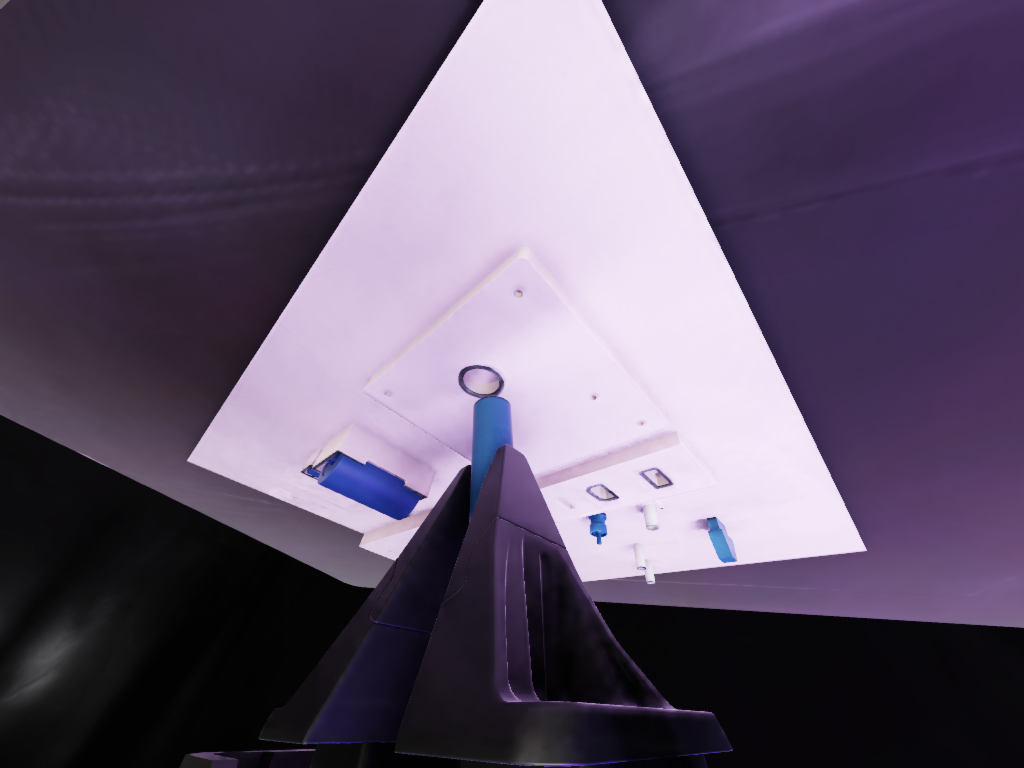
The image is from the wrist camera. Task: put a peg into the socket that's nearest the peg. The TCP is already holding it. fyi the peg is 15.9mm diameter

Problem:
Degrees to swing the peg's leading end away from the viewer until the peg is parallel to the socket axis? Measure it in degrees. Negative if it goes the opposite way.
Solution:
1
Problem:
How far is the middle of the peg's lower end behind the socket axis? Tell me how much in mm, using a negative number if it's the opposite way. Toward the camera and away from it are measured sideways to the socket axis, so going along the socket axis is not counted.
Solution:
-4.6
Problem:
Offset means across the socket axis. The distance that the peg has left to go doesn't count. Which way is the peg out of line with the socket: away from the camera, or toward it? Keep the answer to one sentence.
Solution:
It is out of line toward the camera.
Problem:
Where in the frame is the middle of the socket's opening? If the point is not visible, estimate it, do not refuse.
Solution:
(481, 382)
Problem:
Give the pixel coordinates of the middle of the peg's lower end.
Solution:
(492, 407)
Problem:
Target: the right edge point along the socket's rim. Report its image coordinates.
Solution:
(499, 386)
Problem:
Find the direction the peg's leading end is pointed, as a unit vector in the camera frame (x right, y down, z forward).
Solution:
[-0.05, -0.74, 0.67]
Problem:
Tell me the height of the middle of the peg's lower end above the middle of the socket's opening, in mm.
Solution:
17.0
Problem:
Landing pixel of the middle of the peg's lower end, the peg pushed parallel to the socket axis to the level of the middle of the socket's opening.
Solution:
(498, 379)
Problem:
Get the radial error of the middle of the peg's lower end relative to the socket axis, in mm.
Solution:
8.7
